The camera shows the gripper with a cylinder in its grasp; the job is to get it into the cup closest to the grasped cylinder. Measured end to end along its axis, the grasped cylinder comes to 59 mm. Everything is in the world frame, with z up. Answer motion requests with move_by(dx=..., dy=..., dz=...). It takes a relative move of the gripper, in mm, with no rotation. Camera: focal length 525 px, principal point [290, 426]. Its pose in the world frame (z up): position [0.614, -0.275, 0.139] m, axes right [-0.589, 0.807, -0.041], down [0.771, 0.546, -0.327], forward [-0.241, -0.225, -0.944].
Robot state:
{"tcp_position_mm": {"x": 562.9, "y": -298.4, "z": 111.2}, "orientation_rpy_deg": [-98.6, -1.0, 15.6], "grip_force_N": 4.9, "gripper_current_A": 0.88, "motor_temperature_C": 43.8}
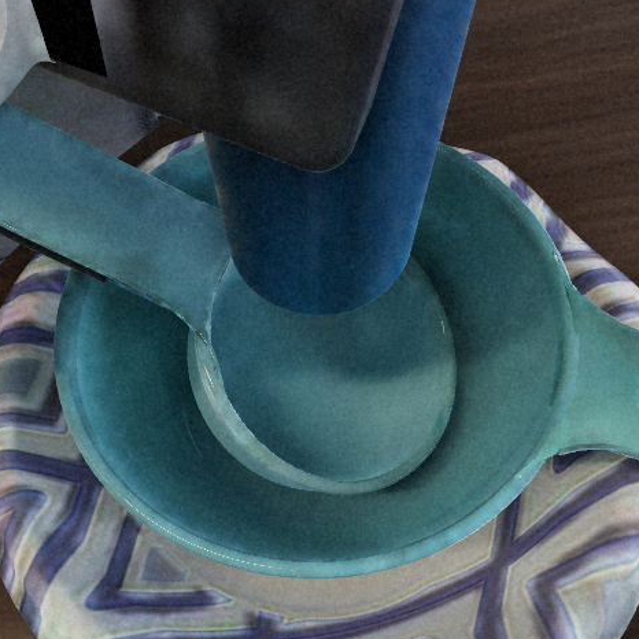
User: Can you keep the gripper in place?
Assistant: move_by(dx=0.0, dy=0.0, dz=0.0)
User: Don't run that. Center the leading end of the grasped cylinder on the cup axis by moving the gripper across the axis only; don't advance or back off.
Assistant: move_by(dx=8.5, dy=4.3, dz=0.0)
